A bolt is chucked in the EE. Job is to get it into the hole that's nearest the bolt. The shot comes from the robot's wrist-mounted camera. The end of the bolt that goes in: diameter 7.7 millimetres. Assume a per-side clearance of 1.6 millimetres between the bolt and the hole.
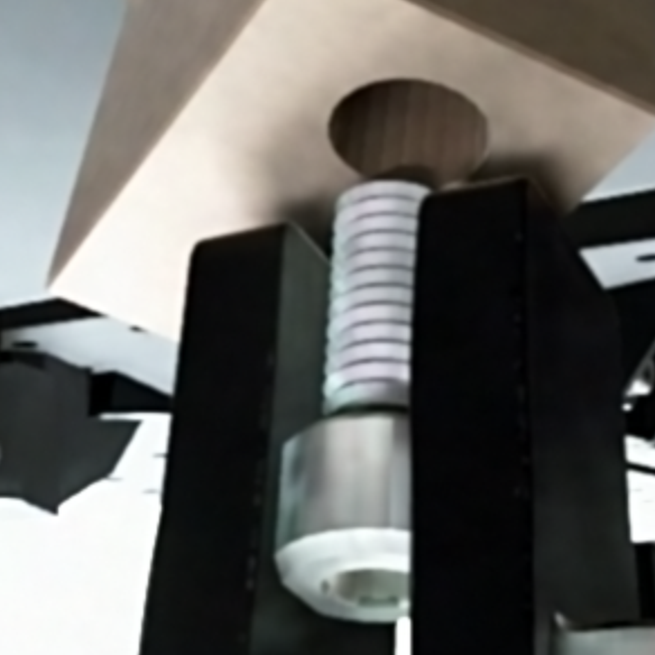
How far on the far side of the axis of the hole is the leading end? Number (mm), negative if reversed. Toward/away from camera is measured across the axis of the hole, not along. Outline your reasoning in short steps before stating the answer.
Leading end at (391, 211), hole at (409, 134)
Gap along the axis ≈ 1.0 mm
Pushed straight in, it lands at (392, 199)
Its miss has a component of 65.5 px to the far side
Scale that way ≈ 9.61 px/mm
Offset = 65.5 / 9.61 = 6.8 mm
Final answer: 6.8
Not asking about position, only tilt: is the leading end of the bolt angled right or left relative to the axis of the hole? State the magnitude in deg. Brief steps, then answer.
Leading end at (391, 211)
20 mm back along its center line: (380, 505)
If it were straight, that would be at (362, 481)
The difference has a component of 20.1 px right
At about 16.62 px/mm, that's 20.1 / 16.62 = 1.2 mm
Its rear end leans asin(1.2 / 20) = 3° that way, so its leading end points left
Final answer: left, 3°
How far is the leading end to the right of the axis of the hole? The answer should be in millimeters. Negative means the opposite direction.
-0.7
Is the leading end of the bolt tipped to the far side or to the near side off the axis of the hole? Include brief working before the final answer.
If it were straight, the bolt would be seen about 52° from end-on
It's seen about 60° from end-on
Its rear end leans 60 - 52 = 8° to the far side, so its leading end points to the near side
Final answer: near side
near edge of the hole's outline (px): (415, 78)
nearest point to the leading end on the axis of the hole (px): (408, 147)
